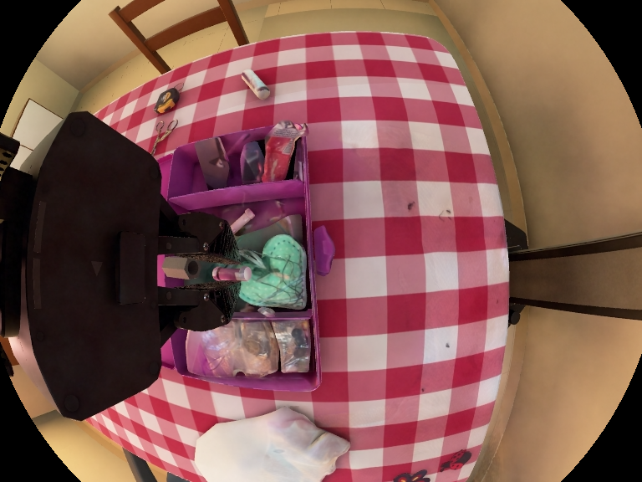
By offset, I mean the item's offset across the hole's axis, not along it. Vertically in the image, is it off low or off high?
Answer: Low
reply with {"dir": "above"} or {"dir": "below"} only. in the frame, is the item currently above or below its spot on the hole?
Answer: {"dir": "below"}
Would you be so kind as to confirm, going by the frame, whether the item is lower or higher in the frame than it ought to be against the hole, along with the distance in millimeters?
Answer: Lower, 3 mm
